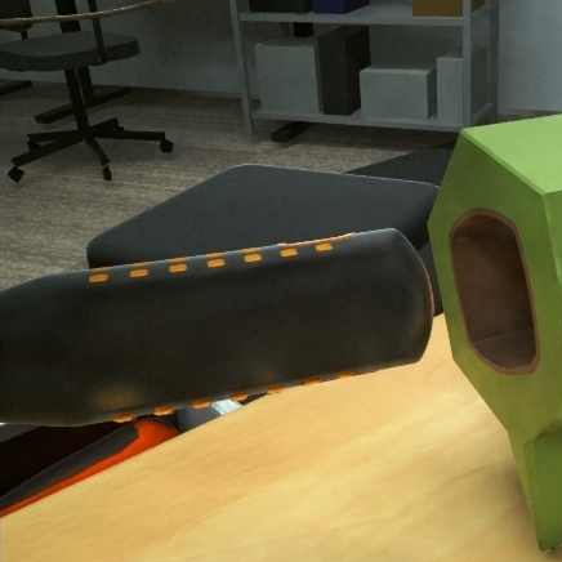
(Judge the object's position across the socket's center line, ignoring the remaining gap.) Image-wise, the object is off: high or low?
High
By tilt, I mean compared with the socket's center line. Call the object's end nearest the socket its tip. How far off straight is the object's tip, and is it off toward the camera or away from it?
3°, toward the camera
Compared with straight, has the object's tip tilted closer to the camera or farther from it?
Closer to the camera.
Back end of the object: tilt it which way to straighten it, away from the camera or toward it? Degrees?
Toward the camera, 3°
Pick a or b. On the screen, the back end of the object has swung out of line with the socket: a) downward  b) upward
b
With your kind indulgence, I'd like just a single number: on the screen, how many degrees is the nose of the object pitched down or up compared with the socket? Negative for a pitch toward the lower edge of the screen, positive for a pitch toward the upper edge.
-3°
